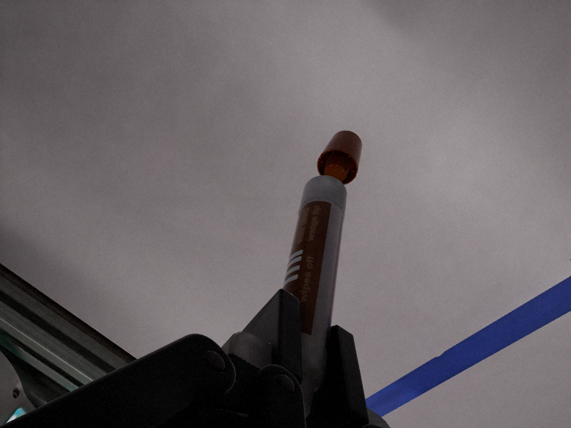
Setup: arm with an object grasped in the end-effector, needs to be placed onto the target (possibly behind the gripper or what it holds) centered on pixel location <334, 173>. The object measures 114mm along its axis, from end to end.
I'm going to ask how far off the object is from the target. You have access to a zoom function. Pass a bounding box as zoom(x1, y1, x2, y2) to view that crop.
zoom(260, 140, 390, 270)
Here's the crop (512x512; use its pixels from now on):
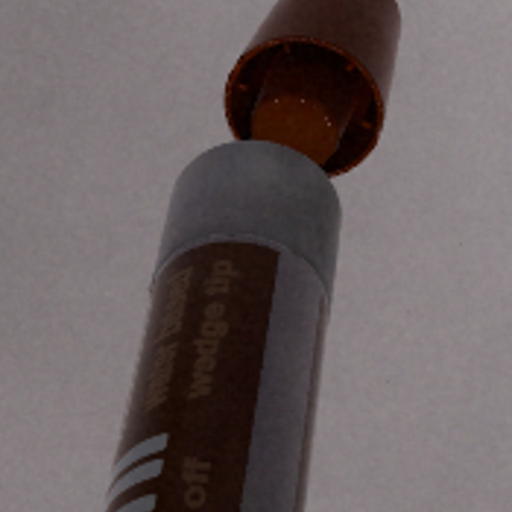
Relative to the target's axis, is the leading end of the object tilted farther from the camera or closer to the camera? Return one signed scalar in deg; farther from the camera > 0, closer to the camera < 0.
-1
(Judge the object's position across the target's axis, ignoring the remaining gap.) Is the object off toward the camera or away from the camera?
toward the camera
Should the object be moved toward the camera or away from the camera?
away from the camera
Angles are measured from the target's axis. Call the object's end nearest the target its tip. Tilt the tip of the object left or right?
Right
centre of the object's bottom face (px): x=255, y=210
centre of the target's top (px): x=293, y=132
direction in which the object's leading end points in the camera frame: [0.15, -0.60, 0.79]
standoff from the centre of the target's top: 21.6 mm
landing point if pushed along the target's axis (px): x=296, y=110
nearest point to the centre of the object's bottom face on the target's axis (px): x=252, y=234
